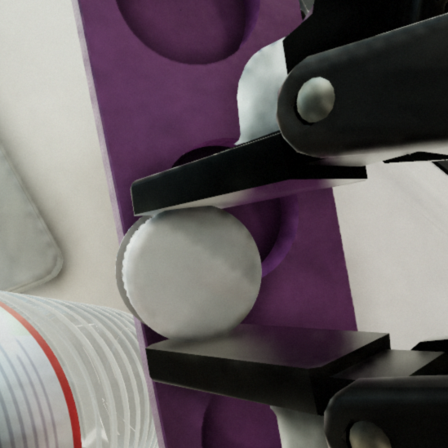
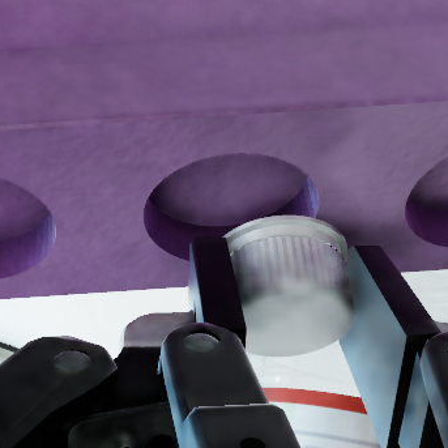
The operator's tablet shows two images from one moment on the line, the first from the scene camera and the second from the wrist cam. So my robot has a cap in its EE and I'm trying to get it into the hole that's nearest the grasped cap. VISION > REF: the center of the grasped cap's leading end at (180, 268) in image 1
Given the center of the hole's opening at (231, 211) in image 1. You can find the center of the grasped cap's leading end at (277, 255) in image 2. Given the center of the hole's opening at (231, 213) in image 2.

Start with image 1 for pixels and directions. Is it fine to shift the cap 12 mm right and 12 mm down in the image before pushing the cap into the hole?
Not yet. That move goes the wrong way. Move the cap 12 mm right and 12 mm up in the image. Then push it straight in.
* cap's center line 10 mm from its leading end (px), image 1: (190, 270)
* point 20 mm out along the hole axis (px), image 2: (243, 302)
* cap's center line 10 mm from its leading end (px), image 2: (283, 297)
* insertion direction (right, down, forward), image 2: [-0.06, -0.78, 0.63]
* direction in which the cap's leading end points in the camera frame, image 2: [-0.03, -0.78, 0.62]
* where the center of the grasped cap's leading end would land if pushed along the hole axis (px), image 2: (277, 253)
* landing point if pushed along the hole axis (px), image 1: (179, 267)
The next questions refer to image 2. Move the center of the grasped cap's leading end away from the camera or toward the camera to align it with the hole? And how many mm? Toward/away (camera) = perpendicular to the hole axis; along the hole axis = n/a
15 mm toward
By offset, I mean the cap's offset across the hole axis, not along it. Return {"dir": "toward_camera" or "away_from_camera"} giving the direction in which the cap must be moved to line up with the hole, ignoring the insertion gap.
{"dir": "toward_camera"}
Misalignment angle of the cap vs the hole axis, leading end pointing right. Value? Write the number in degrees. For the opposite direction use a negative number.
1
